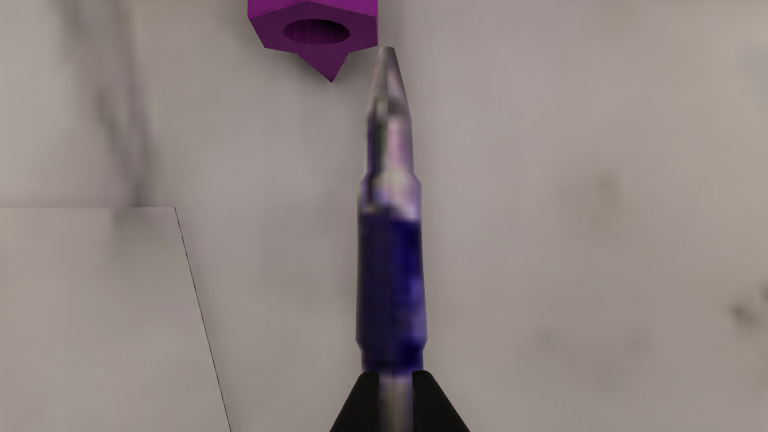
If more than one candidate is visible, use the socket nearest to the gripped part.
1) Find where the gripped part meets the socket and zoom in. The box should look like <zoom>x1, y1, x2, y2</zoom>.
<zoom>210, 0, 550, 340</zoom>
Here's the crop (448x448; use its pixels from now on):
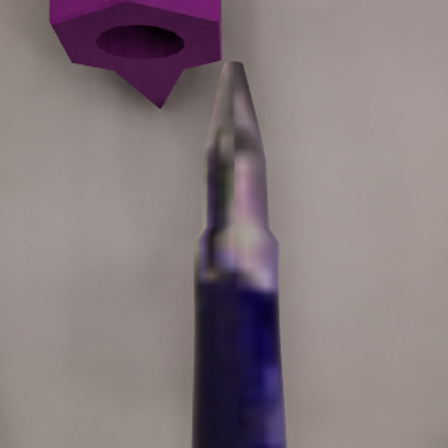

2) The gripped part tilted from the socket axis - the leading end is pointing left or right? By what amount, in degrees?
left, 0.6°

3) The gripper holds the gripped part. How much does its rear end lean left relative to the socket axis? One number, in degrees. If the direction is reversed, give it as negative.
-0.6

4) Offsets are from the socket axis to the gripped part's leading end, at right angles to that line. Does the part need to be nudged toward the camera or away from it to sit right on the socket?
Away from it

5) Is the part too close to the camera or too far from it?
Too close
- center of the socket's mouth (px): [140, 43]
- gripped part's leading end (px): [233, 64]
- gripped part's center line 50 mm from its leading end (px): [240, 412]
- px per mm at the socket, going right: 6.6

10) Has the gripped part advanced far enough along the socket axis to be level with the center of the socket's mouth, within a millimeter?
no
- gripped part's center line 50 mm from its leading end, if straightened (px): [237, 413]
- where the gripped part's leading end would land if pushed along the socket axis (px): [232, 27]
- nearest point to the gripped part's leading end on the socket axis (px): [140, 78]
